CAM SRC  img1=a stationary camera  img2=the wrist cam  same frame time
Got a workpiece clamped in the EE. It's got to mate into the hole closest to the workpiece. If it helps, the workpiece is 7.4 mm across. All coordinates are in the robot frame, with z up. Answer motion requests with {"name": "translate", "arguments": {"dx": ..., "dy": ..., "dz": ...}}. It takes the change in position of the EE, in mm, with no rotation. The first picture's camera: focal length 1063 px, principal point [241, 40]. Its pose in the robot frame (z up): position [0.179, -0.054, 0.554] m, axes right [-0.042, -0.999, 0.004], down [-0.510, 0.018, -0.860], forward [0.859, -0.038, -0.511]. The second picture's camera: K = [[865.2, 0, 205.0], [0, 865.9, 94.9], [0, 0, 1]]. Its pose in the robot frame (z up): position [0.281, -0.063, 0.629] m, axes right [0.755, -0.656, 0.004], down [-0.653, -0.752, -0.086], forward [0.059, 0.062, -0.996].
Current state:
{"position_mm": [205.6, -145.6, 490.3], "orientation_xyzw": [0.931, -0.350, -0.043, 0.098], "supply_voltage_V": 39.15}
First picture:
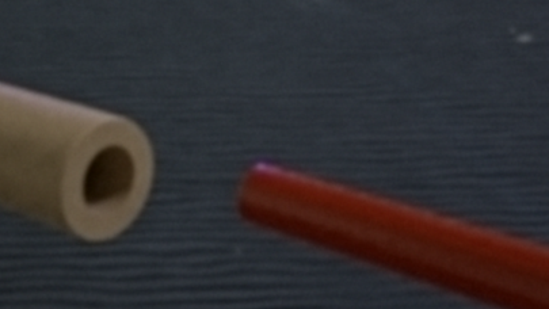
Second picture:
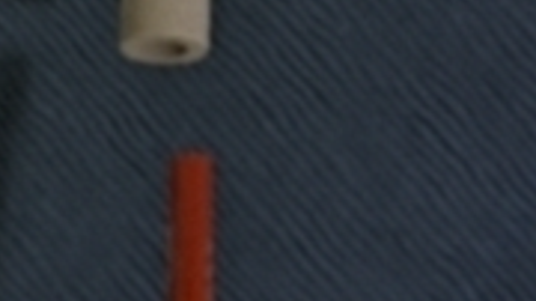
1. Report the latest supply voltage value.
39.15 V

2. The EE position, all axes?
[205.6, -145.6, 490.3]

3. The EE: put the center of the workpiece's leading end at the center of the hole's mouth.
{"name": "translate", "arguments": {"dx": 9.5, "dy": 18.8, "dz": -4.7}}
